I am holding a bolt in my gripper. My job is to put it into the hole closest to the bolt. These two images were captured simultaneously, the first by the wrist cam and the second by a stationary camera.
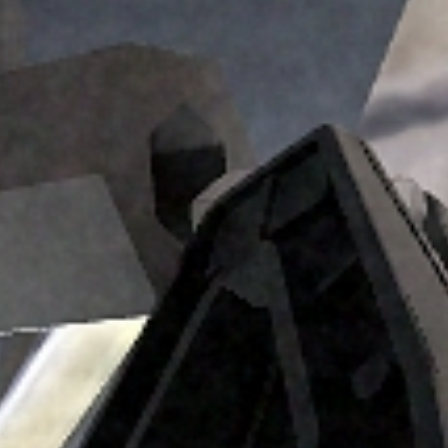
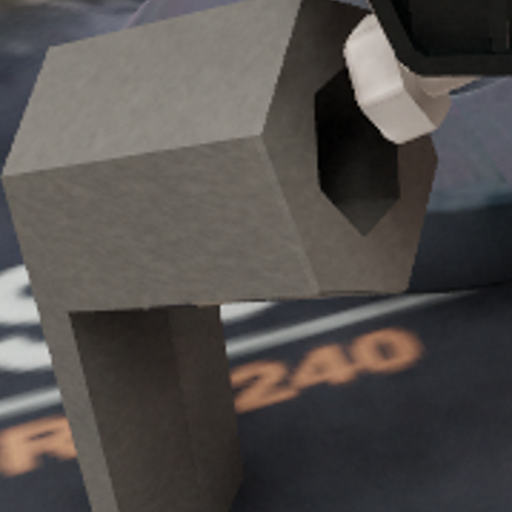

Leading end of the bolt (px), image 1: (226, 232)
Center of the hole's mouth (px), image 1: (191, 178)
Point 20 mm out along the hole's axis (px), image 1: (405, 142)
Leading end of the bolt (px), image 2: (373, 84)
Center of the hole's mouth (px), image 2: (358, 149)
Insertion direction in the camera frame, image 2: [-0.82, -0.01, 0.57]
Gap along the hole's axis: 3.9 mm
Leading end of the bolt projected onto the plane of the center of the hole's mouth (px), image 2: (330, 92)
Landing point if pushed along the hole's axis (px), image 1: (187, 238)

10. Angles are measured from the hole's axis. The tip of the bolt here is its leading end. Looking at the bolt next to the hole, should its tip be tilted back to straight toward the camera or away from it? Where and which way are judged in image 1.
Its tip should be tilted back toward the camera.

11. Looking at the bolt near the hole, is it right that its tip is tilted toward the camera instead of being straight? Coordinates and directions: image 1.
No

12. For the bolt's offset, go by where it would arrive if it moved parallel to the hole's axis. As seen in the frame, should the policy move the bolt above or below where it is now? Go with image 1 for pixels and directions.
Above

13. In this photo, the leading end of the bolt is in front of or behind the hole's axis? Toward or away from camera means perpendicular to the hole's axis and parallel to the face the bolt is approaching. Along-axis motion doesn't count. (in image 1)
In front
